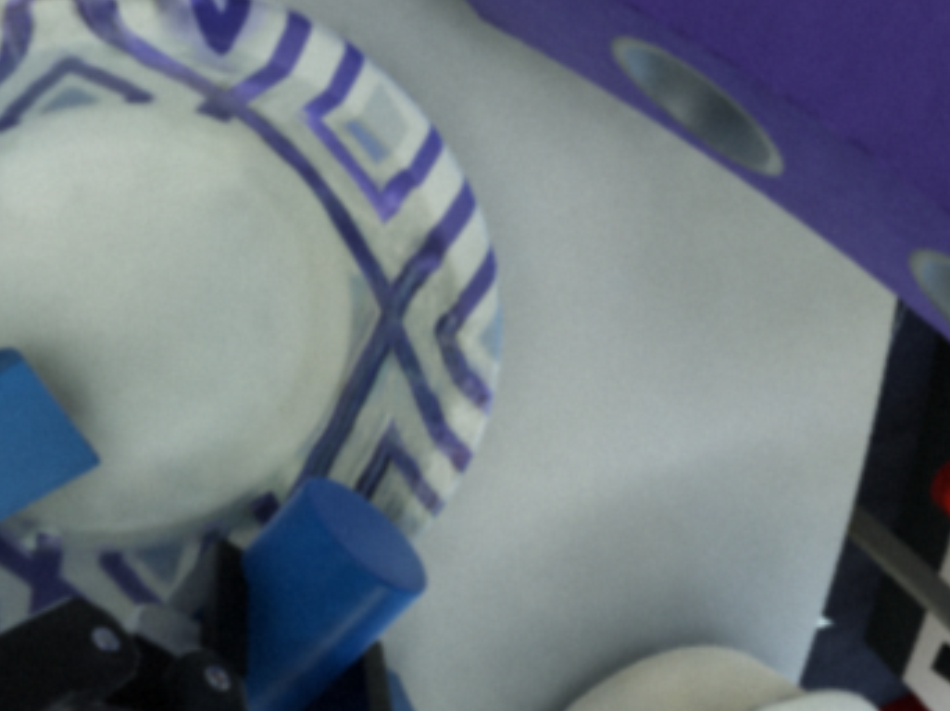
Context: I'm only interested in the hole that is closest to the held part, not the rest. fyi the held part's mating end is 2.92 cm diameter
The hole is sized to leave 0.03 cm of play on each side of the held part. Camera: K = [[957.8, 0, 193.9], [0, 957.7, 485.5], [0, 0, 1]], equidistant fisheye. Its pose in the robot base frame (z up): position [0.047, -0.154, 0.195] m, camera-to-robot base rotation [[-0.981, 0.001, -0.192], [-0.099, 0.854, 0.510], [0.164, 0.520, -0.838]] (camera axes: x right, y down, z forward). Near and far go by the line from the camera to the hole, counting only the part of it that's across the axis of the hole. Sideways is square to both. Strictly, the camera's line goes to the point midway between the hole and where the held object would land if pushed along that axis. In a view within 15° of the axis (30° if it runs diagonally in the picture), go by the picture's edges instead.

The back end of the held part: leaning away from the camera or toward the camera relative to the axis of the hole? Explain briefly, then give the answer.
If it were straight, the held part would be seen about 107° from end-on
It's seen about 110° from end-on
Its back end leans 110 - 107 = 3° away from the camera, so its leading end points toward the camera
So: away
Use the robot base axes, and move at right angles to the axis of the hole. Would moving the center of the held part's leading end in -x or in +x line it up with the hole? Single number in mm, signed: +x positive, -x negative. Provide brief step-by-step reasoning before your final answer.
Move right ≈ 0.1 mm, along [-0.71, 0.38, 0.60]
Move away from the camera ≈ -2.0 mm, along [-0.53, 0.28, -0.80]
x: 0.1 × -0.71 + -2.0 × -0.53 = 1.0 mm
So: 1.0
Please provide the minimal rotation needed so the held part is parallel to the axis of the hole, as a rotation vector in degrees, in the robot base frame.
[4, -2, 1]
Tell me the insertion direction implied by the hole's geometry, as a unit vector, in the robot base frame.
[-0.47, -0.88, 0.00]
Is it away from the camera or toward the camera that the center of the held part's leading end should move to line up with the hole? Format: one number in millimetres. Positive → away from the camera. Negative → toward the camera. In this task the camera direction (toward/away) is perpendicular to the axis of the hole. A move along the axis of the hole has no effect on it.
-2.0
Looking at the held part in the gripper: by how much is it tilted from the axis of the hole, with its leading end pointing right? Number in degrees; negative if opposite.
4
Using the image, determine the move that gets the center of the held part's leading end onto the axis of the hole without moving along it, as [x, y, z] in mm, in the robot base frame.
[1.0, -0.5, 1.7]
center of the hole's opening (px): (696, 106)
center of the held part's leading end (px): (368, 532)
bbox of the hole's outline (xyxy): [623, 47, 769, 165]
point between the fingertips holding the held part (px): (271, 618)
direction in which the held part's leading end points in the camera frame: [0.58, -0.70, -0.41]
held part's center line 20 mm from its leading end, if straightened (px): (302, 612)
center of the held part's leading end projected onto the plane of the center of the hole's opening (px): (694, 108)
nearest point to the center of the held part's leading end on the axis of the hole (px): (367, 535)
